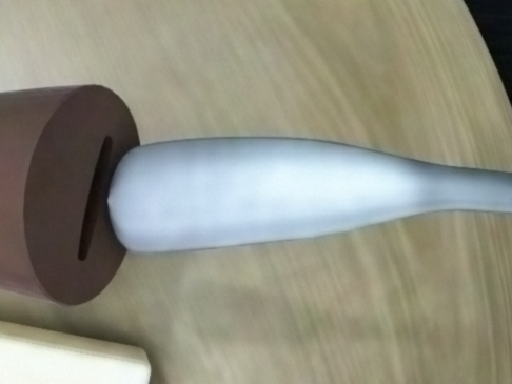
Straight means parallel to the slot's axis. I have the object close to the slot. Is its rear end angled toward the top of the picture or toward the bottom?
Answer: Top
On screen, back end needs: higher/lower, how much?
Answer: Lower, 12°
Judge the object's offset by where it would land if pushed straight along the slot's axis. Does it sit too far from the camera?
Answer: Yes.
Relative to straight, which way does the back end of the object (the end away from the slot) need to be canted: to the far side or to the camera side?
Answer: Camera side
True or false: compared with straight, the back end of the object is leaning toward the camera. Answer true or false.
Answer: false
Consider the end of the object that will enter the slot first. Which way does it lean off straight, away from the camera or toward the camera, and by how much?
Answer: Toward the camera, 4°
